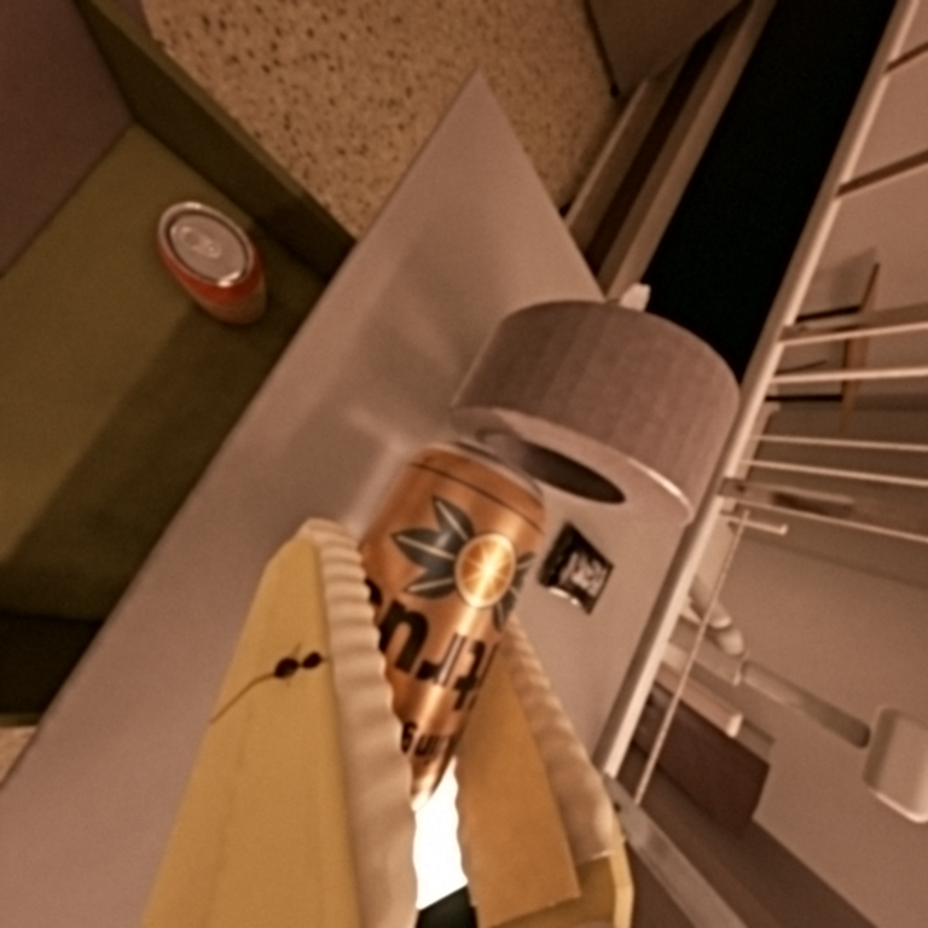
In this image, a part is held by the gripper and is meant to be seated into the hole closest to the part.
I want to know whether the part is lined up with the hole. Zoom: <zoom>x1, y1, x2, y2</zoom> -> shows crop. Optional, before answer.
<zoom>260, 230, 730, 700</zoom>
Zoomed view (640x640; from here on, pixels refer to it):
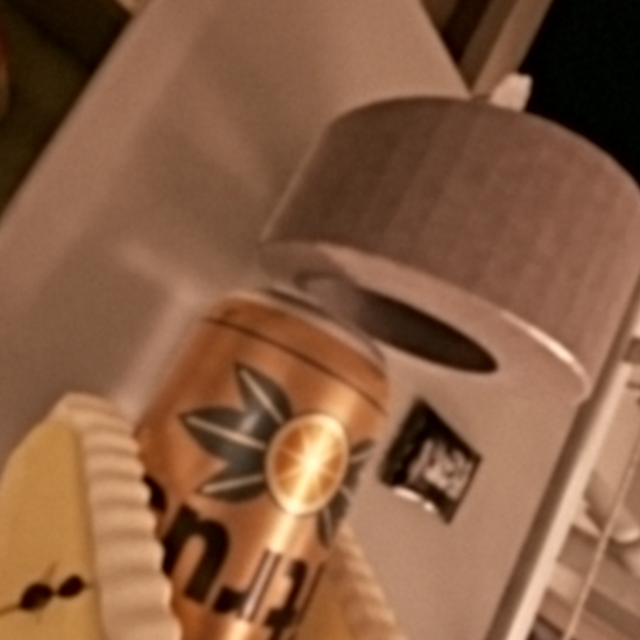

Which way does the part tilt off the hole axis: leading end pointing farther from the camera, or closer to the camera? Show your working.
Leading end at (309, 330)
50 mm back along its center line: (235, 476)
If it were straight, that would be at (236, 471)
The difference has a component of 7.3 px closer to the camera
At about 0.99 px/mm, that's 7.3 / 0.99 = 7.4 mm
Its rear end leans asin(7.4 / 50) = 9° that way, so its leading end points farther from the camera
So: Farther

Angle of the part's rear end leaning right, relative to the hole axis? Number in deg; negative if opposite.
1

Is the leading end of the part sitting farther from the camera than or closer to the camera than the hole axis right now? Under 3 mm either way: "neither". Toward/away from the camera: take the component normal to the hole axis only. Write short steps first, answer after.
Leading end at (309, 330), hole at (393, 329)
Gap along the axis ≈ 14.1 mm
Pushed straight in, it lands at (328, 292)
Its miss has a component of 5.1 px closer to the camera
Scale that way ≈ 0.71 px/mm
Offset = 5.1 / 0.71 = 7.2 mm
So: Closer

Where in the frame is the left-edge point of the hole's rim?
(306, 287)

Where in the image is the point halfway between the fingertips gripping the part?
(214, 450)

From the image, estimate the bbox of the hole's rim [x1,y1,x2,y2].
[306, 279, 498, 374]

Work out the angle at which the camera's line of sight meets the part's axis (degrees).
74
